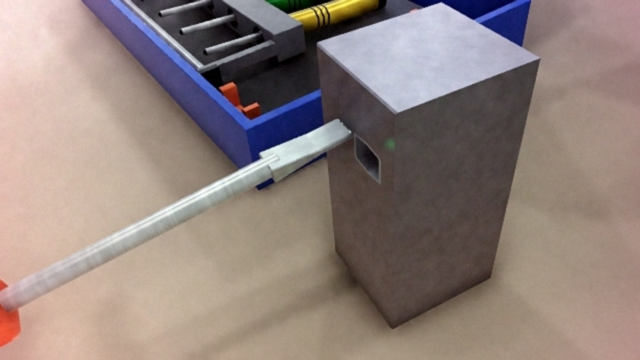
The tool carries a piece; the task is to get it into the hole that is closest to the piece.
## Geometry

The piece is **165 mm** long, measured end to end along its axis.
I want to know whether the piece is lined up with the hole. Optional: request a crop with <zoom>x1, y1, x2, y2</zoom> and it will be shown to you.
<zoom>240, 50, 400, 210</zoom>
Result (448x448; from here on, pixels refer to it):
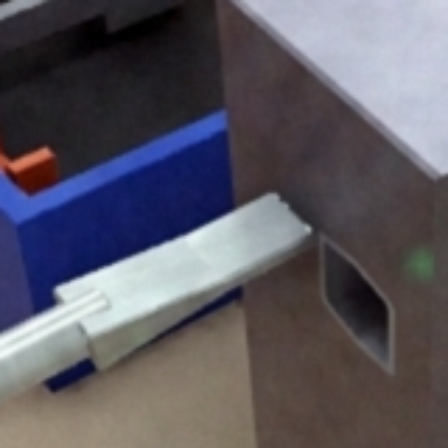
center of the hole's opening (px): [355, 302]
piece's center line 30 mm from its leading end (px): [39, 348]
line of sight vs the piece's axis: 72°
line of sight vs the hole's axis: 68°
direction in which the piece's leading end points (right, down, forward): [0.86, -0.46, 0.22]
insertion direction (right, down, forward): [0.89, -0.36, 0.29]
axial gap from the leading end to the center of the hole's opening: 0.6 mm
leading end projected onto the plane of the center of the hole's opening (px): [301, 215]
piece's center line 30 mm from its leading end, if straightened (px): [29, 318]
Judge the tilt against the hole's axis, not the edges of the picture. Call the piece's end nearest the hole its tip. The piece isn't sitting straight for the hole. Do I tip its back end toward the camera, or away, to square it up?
Toward
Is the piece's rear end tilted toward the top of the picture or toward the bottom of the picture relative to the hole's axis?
down
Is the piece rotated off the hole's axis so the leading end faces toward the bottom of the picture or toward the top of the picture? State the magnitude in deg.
up, 6°
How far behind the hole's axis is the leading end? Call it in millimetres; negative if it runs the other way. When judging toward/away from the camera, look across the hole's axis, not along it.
5.2
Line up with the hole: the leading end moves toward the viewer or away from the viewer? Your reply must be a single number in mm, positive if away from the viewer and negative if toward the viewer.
-5.2
